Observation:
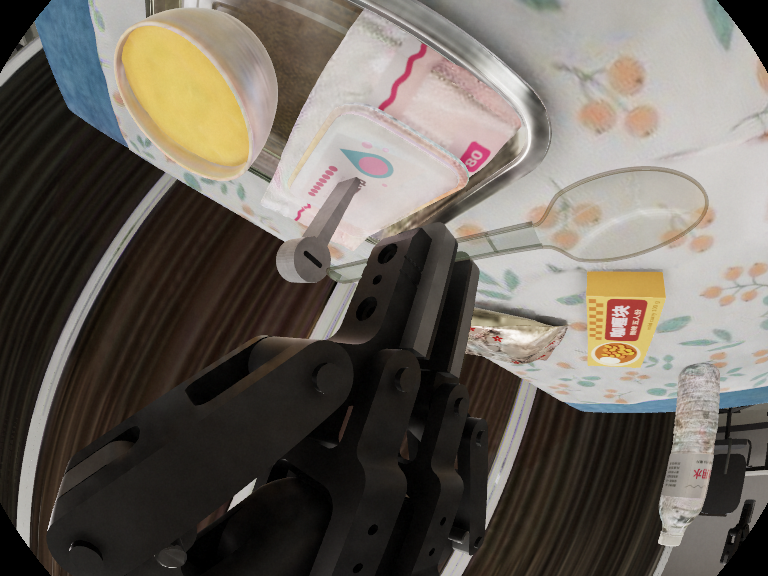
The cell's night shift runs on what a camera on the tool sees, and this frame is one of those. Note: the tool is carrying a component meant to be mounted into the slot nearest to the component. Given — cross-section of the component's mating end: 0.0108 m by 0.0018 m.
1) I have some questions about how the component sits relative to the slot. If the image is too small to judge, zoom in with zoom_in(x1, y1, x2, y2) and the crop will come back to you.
zoom_in(280, 220, 380, 320)
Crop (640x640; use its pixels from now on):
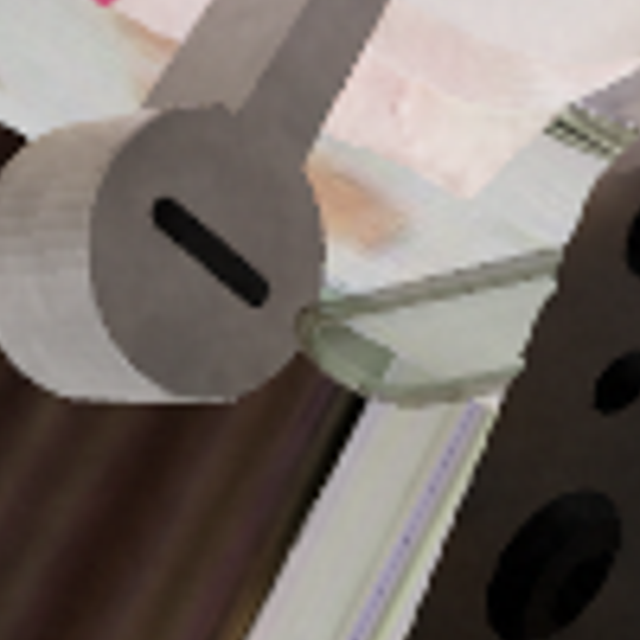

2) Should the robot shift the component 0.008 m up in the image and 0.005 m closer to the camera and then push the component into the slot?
No. Tilt the component's tail end 8 degrees down in the image and 2 degrees farther from the camera, pivoting on its leading end. Then make that move, and push it straight in.
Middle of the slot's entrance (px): [211, 252]
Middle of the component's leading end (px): [324, 365]
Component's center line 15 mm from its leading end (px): [468, 332]
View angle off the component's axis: 37 degrees
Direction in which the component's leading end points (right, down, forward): [-0.72, 0.11, 0.69]
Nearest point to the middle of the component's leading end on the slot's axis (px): [267, 248]
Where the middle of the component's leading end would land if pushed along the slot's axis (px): [267, 365]
